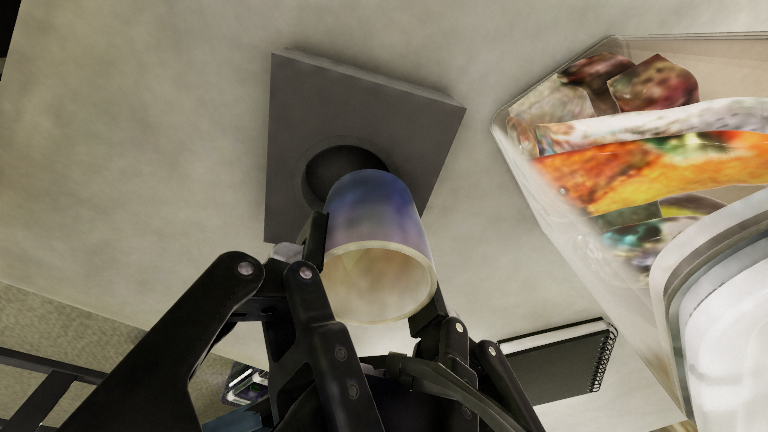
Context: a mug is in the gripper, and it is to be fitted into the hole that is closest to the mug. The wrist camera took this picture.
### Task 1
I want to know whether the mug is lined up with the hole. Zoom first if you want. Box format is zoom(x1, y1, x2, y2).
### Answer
zoom(280, 120, 490, 330)
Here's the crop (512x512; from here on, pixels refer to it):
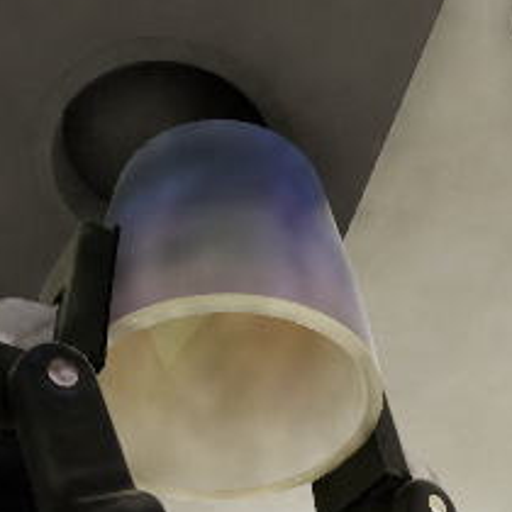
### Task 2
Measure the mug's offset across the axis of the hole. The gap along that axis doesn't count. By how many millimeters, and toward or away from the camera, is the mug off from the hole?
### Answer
6.7 mm away from the camera.
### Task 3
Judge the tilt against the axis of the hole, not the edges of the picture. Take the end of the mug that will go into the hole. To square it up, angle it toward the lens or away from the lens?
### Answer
Away from the lens
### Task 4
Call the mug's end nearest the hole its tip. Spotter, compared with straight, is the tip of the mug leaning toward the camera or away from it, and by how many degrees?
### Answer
Toward the camera, 4°
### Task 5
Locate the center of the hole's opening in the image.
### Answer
(164, 167)
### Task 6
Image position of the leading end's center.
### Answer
(219, 206)
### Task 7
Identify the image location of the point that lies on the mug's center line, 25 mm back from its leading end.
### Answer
(220, 269)
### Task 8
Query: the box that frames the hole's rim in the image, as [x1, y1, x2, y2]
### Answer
[51, 60, 274, 255]
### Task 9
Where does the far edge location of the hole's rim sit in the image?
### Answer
(166, 255)
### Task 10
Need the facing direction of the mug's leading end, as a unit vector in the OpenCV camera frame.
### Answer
[-0.05, -0.63, 0.78]
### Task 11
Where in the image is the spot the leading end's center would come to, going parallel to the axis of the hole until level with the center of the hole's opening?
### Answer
(218, 189)
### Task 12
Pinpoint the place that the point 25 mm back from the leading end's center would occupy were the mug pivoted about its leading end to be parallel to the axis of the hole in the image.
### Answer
(222, 264)
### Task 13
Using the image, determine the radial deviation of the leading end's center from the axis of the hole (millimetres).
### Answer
15.9
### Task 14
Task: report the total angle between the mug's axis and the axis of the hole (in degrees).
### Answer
4
